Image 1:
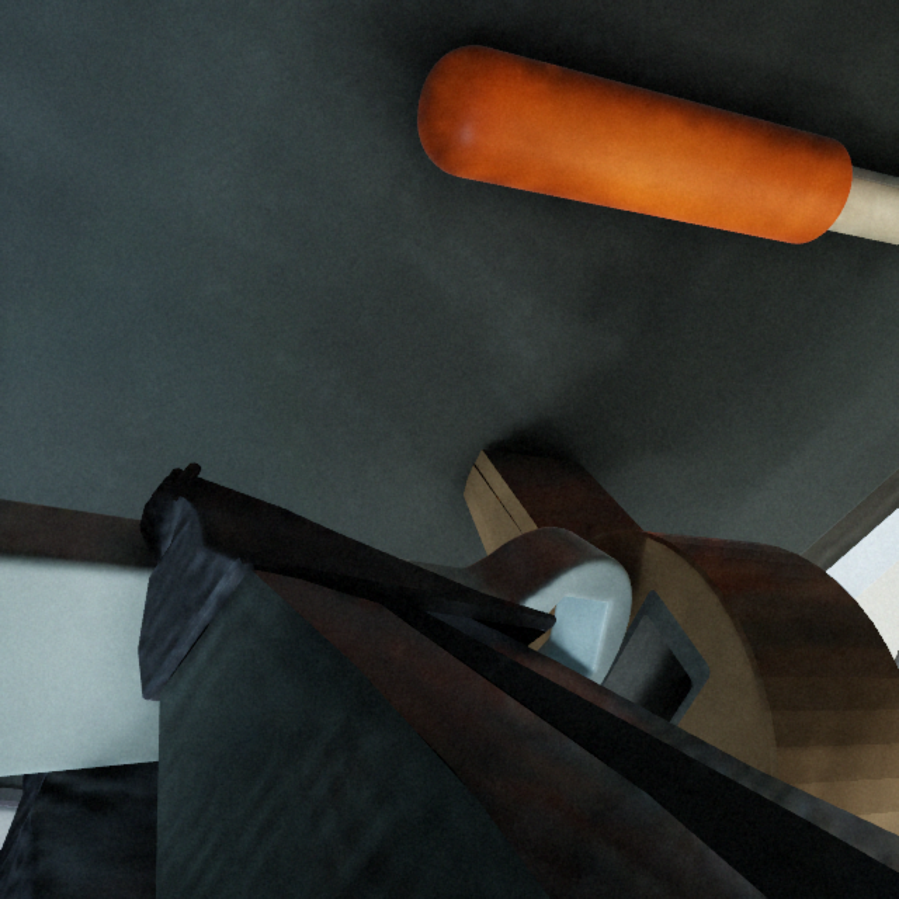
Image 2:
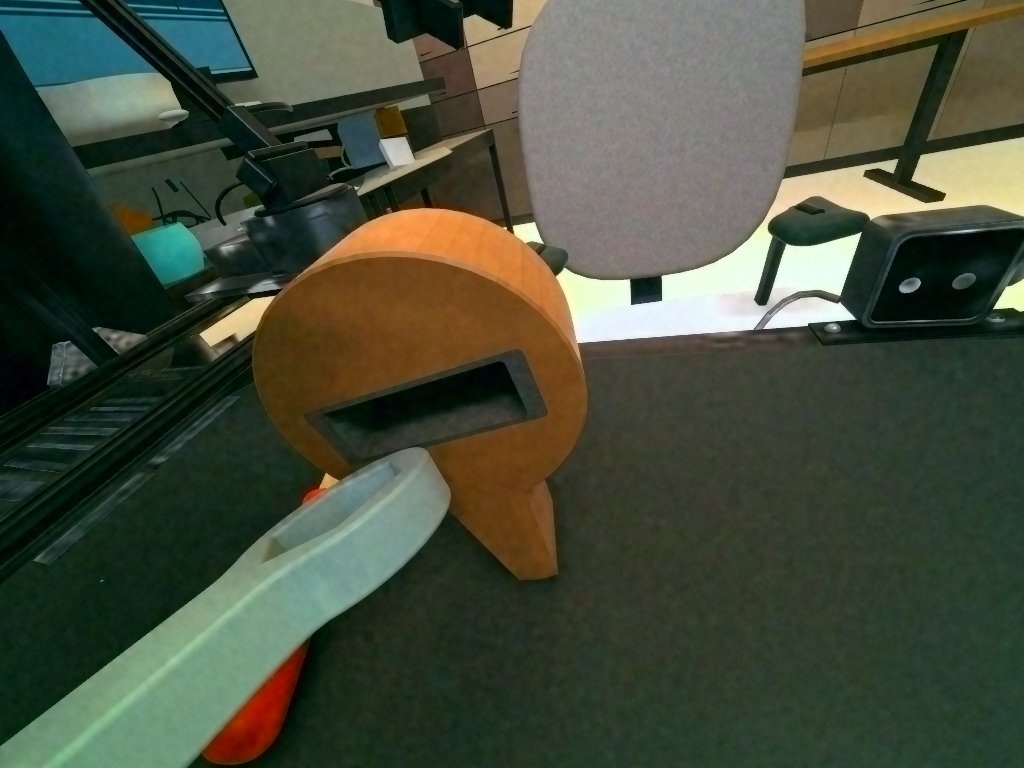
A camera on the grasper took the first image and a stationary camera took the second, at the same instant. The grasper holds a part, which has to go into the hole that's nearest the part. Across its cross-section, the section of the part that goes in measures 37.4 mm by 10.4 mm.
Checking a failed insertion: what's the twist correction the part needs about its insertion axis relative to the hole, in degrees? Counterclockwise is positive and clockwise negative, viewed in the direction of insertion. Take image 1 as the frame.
-13°
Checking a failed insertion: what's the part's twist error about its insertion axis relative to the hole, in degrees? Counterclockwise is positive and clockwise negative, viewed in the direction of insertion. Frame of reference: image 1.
13°
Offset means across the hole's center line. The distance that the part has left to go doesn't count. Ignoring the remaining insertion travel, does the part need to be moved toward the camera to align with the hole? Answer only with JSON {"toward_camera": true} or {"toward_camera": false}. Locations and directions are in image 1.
{"toward_camera": true}
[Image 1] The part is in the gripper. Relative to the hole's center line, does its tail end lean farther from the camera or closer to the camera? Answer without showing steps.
Closer
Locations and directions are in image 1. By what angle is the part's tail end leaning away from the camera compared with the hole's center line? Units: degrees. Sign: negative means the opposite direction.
-27
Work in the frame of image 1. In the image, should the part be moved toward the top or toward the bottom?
Bottom
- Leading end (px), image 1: (588, 650)
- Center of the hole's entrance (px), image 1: (612, 737)
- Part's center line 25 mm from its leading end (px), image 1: (505, 649)
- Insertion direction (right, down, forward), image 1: [0.90, 0.12, 0.41]
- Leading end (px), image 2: (414, 467)
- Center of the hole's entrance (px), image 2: (424, 415)
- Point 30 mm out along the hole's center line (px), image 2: (382, 550)
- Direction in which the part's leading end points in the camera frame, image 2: [0.43, -0.39, 0.82]
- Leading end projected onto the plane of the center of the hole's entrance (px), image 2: (417, 457)
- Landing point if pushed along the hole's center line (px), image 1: (603, 651)
